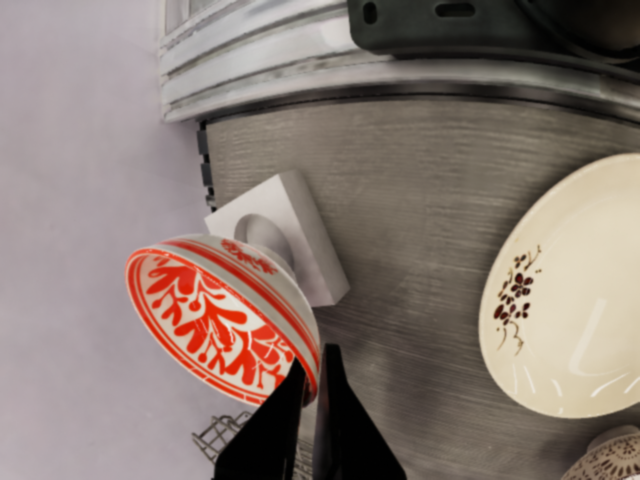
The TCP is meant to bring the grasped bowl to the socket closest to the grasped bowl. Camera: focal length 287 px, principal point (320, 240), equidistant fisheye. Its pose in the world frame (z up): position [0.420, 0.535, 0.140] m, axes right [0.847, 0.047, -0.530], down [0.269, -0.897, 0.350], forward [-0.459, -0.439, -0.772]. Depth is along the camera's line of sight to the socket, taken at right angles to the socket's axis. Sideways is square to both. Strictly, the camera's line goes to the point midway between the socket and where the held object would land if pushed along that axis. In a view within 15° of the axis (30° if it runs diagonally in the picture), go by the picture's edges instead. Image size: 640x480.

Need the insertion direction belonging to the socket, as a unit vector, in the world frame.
[0.00, 0.00, -1.00]
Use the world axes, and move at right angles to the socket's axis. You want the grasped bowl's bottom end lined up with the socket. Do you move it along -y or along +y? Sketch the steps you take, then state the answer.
Move down in the image ≈ -12.9 mm, along [0.65, -0.76, 0.00]
Move farther from the camera ≈ 2.9 mm, along [-0.76, -0.65, 0.00]
y: -12.9 × -0.76 + 2.9 × -0.65 = 7.9 mm
Answer: +y
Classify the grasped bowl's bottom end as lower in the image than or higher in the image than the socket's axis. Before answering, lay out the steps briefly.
Leading end at (262, 275), socket at (261, 252)
Gap along the axis ≈ 11.3 mm
Pushed straight in, it lands at (274, 268)
Its miss has a component of 19.9 px down in the image
Scale that way ≈ 1.54 px/mm
Offset = 19.9 / 1.54 = 12.9 mm
Answer: lower
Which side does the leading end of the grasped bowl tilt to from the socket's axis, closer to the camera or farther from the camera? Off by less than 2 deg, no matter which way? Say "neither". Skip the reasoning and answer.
farther
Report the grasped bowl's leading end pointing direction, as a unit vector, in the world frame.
[-0.21, 0.13, -0.97]
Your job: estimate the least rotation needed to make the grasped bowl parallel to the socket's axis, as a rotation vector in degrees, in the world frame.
[-8, -12, 0]
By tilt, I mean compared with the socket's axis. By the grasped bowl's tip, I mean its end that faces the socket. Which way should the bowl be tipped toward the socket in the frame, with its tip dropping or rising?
dropping
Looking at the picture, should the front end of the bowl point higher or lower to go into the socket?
lower
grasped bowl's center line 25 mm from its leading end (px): (241, 302)
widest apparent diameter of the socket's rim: 81 px
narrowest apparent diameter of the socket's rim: 51 px
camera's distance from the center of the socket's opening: 18.8 cm
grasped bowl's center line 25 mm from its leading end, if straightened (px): (233, 294)
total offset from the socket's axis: 13.2 mm
